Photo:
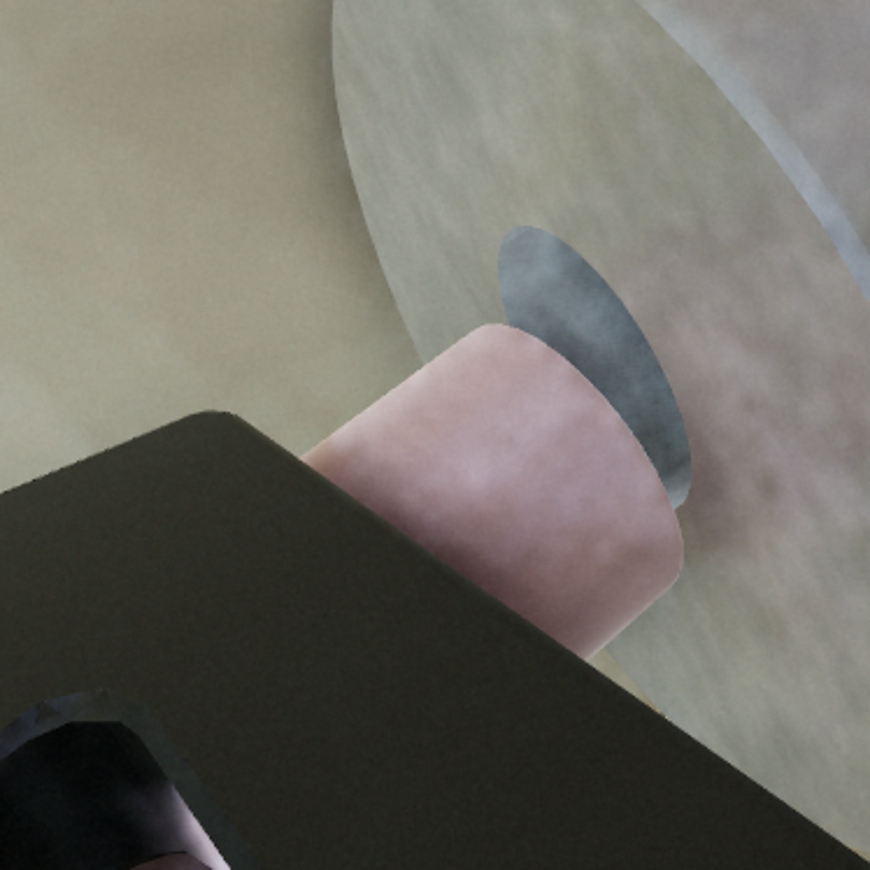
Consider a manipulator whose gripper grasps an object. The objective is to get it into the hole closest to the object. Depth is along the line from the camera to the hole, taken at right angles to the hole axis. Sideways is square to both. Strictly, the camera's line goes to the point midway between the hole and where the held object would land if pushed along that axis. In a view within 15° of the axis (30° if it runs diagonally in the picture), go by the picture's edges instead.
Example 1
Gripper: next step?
Tilt the object's rear end 7 deg toward the top of the picture, pivoting on its leading end. Move the object 2.7 mm toward the top of the picture. Then guide it straight in.
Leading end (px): (577, 448)
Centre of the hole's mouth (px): (587, 367)
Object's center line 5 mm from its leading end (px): (489, 518)
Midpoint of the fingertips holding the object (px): (192, 642)
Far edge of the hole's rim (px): (543, 397)
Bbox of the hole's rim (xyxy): [498, 226, 691, 511]
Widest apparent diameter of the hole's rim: 324 px
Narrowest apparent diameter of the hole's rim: 118 px
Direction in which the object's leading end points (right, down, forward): [0.78, -0.48, 0.40]
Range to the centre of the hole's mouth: 6.7 cm
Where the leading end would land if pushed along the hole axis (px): (622, 420)
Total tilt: 7 deg
